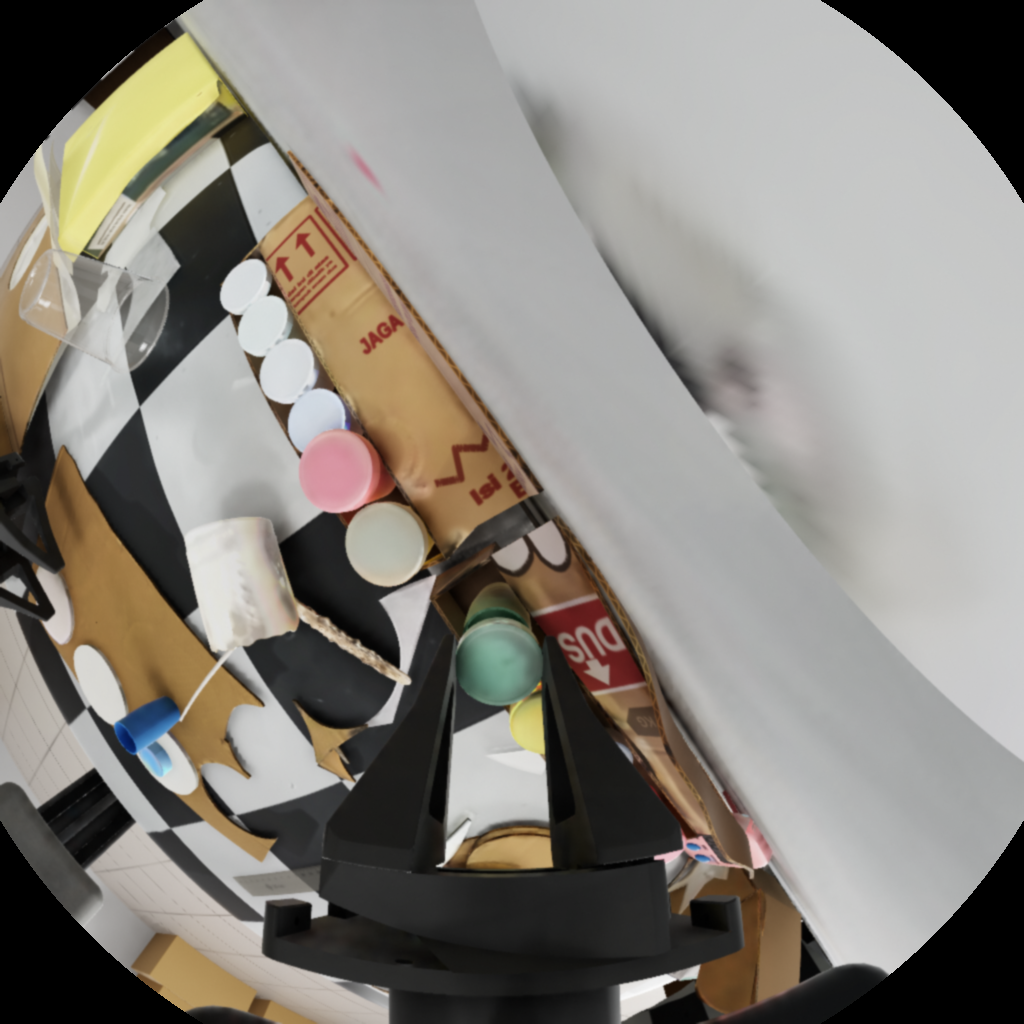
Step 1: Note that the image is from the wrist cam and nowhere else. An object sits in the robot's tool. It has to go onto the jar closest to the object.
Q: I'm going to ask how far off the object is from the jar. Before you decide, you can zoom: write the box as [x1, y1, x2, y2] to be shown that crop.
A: [410, 580, 550, 720]
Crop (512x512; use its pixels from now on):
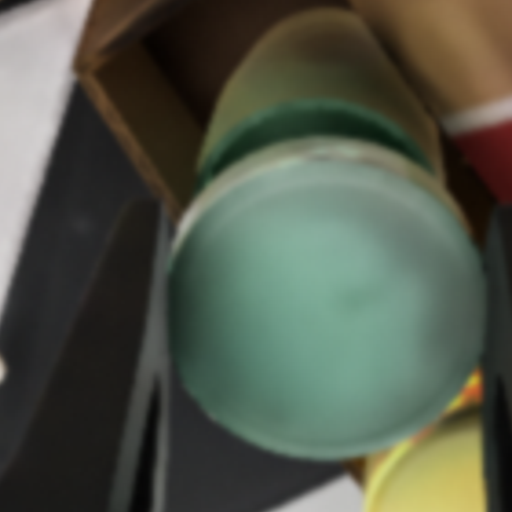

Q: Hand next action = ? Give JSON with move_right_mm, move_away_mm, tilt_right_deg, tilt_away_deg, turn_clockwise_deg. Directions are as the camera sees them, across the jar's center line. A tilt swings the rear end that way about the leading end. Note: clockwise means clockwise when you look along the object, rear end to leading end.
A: {"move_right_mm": -1.1, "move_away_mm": -5.4, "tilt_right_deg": -2, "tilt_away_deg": 5, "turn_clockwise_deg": 0}
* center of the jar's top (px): (317, 217)
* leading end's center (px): (324, 285)
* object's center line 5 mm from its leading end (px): (325, 302)
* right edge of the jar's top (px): (444, 225)
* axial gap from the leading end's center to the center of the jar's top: 5 mm
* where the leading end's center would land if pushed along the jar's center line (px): (325, 267)
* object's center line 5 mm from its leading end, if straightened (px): (323, 306)
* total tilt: 5°
